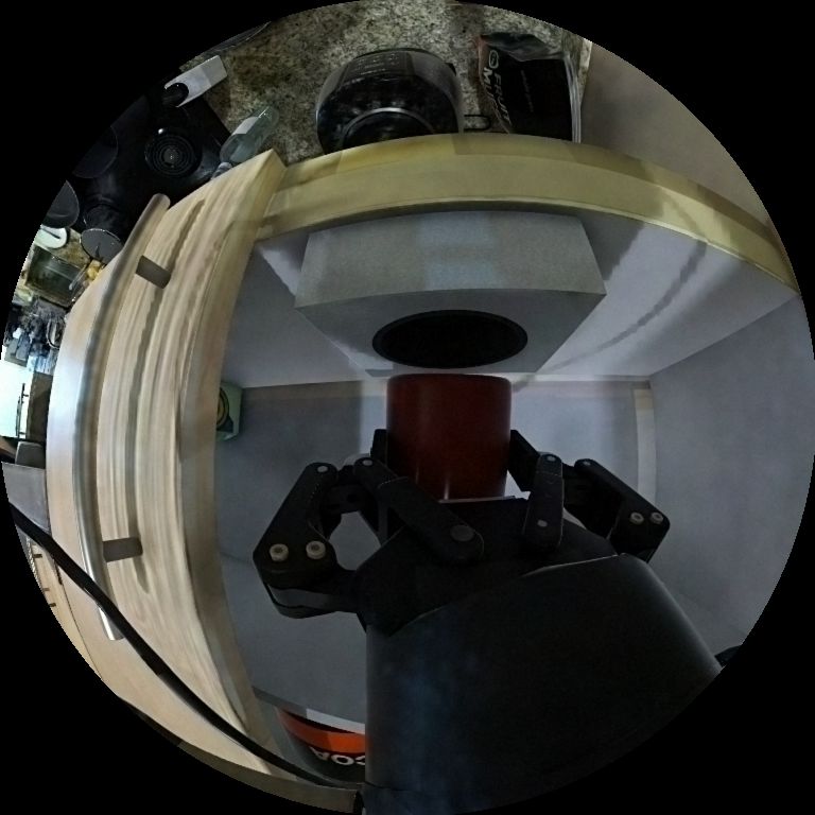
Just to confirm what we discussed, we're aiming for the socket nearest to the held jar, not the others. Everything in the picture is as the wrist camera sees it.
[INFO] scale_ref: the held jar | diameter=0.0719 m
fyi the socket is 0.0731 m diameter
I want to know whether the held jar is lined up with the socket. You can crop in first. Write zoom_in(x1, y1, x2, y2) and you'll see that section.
zoom_in(330, 270, 630, 570)
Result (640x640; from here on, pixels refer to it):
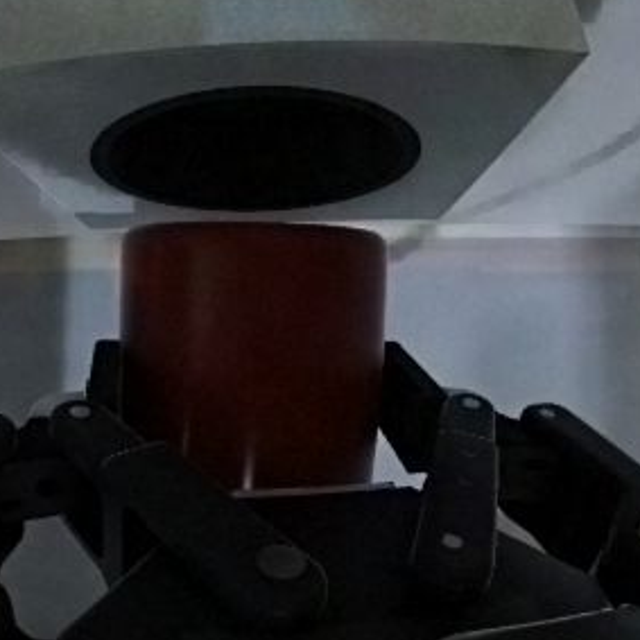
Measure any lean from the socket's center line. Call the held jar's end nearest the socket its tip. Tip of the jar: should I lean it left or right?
Left.
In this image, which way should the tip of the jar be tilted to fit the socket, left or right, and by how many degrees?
Left, 2.7 degrees
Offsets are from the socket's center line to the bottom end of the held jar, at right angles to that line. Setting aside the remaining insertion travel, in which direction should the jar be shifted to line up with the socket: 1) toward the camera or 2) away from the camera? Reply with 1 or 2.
1
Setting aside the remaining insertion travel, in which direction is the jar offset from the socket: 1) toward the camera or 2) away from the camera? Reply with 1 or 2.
2
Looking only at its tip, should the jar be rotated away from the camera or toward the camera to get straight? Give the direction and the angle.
Away from the camera, 12.4°
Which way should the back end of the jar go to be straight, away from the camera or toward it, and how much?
Toward the camera, 12.4 degrees.
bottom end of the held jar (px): [254, 228]
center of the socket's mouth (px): [256, 164]
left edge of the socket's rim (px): [111, 171]
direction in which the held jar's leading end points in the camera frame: [0.02, -1.00, -0.06]
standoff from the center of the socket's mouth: 11.7 mm
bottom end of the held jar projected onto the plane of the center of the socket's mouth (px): [253, 187]
